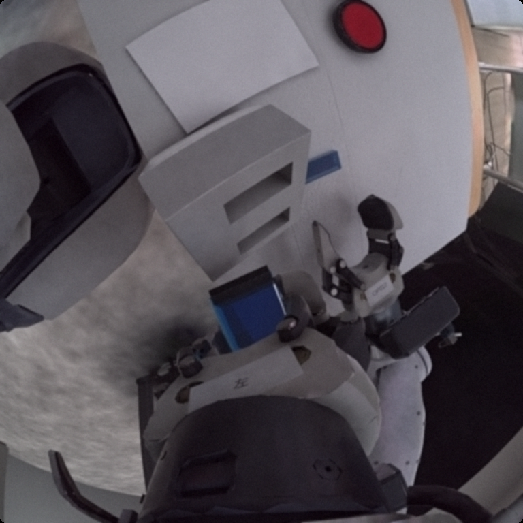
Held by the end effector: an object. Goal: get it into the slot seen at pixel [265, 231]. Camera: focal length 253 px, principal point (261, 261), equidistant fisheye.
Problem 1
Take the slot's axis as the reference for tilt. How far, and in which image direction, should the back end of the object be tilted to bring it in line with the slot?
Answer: 15.1° to the right
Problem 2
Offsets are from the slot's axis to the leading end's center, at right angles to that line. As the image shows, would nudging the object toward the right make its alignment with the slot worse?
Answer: No
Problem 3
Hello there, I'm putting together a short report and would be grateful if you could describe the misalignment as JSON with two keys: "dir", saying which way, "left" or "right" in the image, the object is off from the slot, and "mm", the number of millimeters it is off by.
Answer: {"dir": "left", "mm": 39}
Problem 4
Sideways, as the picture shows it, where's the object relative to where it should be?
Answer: Too far left
